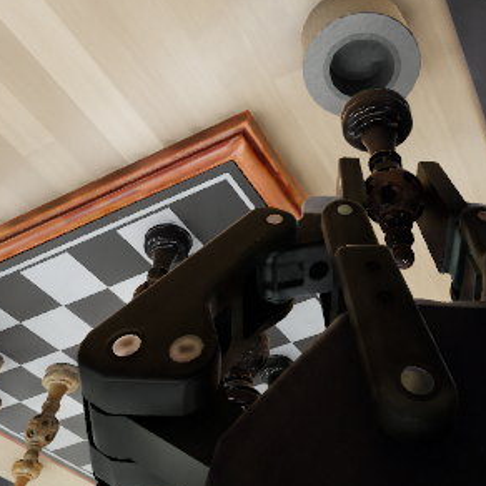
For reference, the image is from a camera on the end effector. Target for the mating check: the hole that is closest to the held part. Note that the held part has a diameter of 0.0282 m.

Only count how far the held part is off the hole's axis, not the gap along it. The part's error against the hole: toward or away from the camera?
Away

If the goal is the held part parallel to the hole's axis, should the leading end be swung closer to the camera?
No

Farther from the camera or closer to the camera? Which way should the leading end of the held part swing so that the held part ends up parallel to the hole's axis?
Farther

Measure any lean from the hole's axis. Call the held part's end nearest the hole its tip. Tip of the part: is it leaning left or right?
Right.

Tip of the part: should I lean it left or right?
Left.
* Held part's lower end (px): (374, 113)
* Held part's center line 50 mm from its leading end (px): (394, 214)
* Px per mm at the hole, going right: 2.2
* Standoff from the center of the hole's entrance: 36.2 mm
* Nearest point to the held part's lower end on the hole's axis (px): (373, 109)
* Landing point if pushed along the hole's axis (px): (362, 73)
